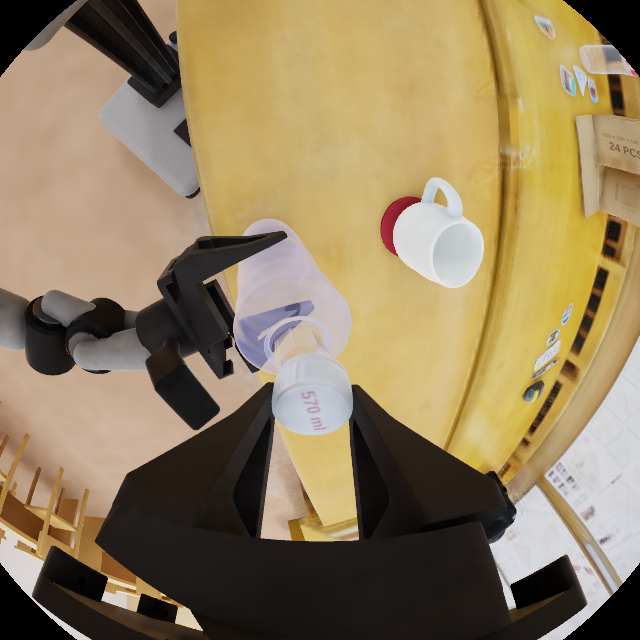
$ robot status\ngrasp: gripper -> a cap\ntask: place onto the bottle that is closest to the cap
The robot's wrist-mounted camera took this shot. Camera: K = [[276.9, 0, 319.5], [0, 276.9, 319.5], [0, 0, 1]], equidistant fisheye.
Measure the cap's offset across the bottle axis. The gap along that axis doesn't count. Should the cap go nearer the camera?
No
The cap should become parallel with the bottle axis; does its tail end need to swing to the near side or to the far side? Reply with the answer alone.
far side
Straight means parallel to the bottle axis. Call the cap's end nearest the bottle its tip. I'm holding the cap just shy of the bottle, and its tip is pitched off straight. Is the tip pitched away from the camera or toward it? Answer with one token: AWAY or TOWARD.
AWAY
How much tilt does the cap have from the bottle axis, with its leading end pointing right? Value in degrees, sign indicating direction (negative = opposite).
+12
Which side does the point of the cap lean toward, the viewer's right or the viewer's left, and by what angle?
The viewer's right, 12°
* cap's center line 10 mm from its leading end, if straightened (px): [317, 397]
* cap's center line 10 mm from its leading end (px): [312, 397]
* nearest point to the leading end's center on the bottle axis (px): [311, 386]
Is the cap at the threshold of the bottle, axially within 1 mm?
no
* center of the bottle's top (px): [304, 365]
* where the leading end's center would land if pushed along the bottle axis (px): [305, 360]
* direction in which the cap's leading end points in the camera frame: [-0.01, -0.48, 0.88]
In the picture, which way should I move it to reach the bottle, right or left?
left
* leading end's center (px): [312, 381]
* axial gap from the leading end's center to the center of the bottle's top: 15.5 mm
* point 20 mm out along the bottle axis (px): [313, 393]
